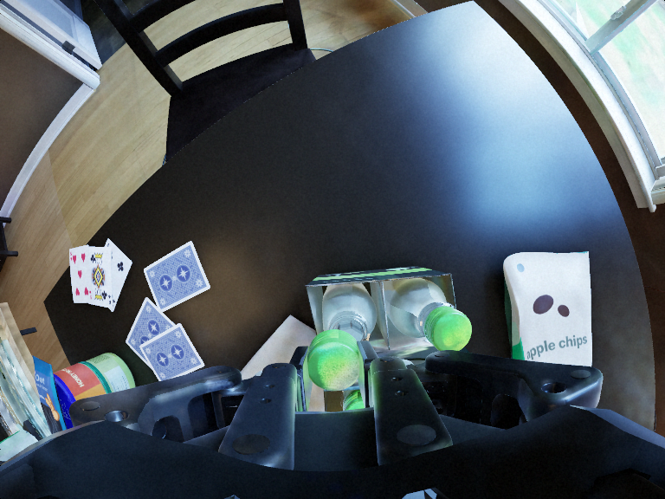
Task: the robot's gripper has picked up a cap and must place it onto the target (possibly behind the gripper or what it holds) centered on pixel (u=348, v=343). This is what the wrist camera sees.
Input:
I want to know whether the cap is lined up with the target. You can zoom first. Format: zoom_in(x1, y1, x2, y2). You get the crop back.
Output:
zoom_in(300, 300, 400, 400)
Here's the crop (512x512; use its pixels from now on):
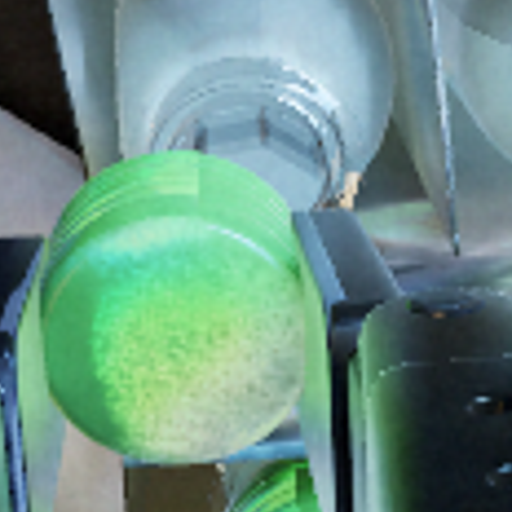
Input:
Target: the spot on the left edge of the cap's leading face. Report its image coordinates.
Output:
(45, 268)
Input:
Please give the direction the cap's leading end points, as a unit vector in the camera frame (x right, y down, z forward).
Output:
[0.02, -0.04, 1.00]
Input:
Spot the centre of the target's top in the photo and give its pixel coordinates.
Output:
(249, 223)
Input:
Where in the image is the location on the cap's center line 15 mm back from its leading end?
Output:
(174, 336)
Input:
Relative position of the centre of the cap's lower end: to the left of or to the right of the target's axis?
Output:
left
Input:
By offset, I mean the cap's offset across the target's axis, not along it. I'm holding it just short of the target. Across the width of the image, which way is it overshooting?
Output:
To the left.
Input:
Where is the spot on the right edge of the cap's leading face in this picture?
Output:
(308, 271)
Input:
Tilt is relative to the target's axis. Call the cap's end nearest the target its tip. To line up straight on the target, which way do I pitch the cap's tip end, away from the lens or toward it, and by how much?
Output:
Away from the lens, 3°
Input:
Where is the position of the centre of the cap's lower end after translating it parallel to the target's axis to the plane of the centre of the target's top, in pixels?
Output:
(181, 222)
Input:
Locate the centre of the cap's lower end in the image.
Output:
(176, 271)
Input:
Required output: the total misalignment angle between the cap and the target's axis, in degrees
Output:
3°
